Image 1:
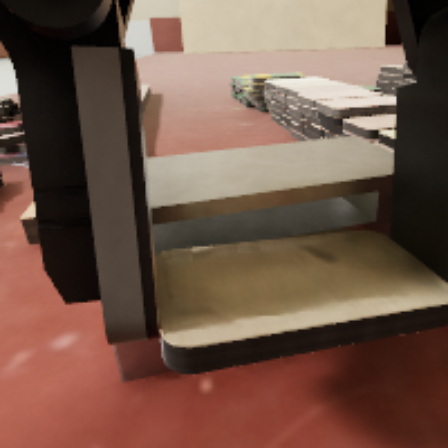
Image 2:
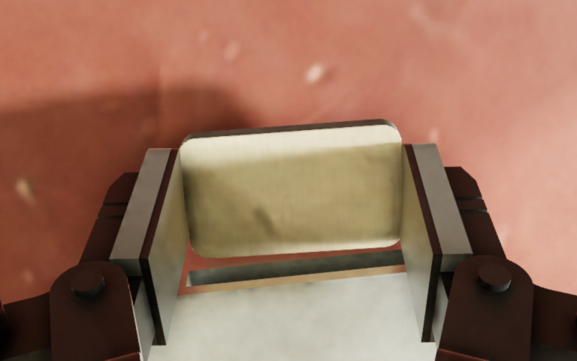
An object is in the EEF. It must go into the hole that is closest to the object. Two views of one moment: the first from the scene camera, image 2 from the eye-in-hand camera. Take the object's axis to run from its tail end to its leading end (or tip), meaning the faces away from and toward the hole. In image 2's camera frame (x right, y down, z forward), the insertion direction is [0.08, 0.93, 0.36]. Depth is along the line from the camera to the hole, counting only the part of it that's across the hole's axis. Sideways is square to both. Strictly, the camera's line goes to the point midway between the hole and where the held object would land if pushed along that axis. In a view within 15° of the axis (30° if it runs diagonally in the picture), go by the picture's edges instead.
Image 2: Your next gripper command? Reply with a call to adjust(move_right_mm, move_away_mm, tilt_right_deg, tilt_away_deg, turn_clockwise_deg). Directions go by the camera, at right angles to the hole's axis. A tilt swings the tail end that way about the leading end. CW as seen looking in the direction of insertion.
adjust(-0.1, -4.7, 0, 0, -4)
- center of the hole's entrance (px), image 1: (268, 224)
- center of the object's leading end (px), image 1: (272, 249)
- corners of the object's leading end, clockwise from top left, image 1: (155, 251), (372, 228), (369, 248), (157, 273)
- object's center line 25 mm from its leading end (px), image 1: (323, 321)
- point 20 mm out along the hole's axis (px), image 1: (307, 271)
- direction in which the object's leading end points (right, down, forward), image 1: [-0.31, -0.43, 0.85]
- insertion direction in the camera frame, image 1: [-0.31, -0.43, 0.85]
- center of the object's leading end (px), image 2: (297, 248)
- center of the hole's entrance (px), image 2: (298, 267)
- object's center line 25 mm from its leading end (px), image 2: (288, 144)
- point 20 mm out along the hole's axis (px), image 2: (291, 184)
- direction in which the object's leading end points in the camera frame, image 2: [0.08, 0.93, 0.37]
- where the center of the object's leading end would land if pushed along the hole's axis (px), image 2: (298, 257)
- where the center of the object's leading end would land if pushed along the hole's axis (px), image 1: (268, 244)
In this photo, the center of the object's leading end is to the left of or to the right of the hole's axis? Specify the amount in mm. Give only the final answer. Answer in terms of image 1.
left, 2.6 mm
